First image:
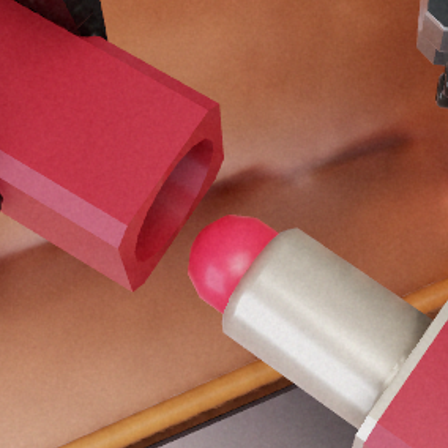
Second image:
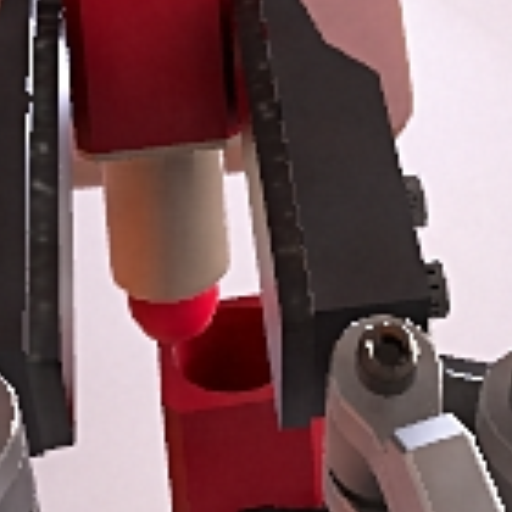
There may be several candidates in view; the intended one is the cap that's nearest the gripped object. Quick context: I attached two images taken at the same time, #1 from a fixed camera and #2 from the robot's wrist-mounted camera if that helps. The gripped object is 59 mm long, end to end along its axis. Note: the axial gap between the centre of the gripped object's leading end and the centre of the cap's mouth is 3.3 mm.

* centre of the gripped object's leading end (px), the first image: (200, 238)
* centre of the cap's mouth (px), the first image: (174, 200)
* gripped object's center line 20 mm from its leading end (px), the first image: (333, 331)
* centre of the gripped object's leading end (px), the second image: (176, 332)
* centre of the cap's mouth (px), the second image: (236, 347)
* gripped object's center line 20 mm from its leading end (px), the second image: (164, 188)
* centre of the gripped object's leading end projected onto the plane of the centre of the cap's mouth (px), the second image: (178, 354)
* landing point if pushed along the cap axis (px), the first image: (177, 225)
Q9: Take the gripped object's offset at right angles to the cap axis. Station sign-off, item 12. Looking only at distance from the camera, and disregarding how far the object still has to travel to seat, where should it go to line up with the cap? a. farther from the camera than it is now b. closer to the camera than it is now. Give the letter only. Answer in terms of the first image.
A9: b
